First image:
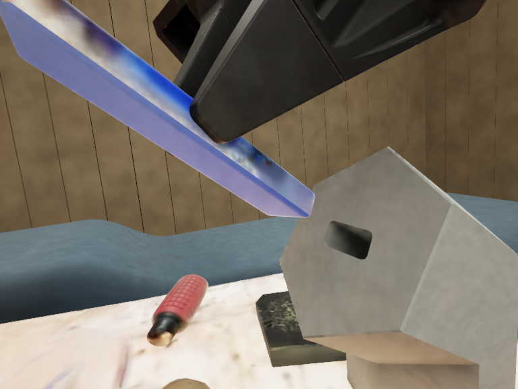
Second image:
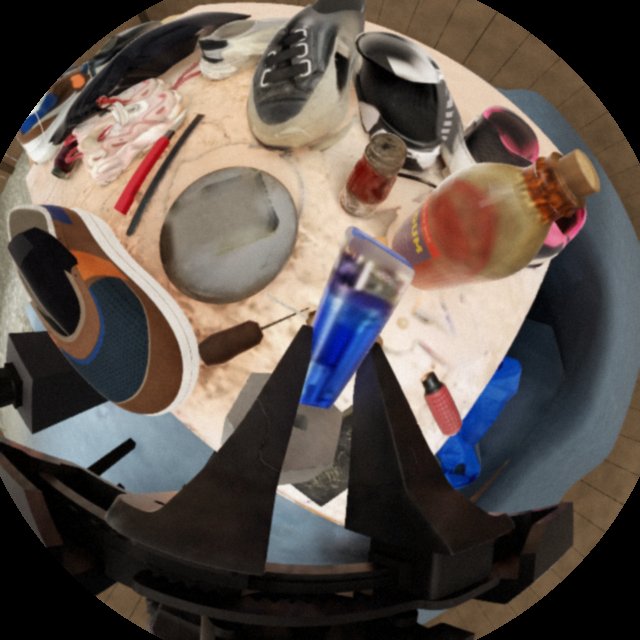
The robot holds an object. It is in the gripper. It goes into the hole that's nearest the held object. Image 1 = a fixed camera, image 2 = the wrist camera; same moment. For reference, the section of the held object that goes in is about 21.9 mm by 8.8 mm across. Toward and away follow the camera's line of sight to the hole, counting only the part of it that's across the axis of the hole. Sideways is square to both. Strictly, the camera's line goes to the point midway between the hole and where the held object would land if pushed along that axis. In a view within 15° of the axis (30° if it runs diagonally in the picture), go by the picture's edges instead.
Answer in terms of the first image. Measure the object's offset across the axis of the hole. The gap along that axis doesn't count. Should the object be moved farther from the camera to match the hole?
No

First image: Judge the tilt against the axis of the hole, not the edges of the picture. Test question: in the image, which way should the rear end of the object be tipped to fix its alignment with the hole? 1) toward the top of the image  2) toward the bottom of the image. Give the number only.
2

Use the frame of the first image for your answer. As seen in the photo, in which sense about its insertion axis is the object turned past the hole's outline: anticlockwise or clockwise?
anticlockwise

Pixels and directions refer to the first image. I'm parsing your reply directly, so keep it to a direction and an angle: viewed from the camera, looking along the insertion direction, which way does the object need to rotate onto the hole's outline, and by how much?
clockwise 11°

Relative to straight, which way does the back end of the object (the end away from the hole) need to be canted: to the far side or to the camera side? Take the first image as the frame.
Far side

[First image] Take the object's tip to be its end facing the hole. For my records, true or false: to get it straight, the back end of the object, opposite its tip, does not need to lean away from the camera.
False

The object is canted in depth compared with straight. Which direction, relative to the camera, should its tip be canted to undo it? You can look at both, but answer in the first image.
Toward the camera
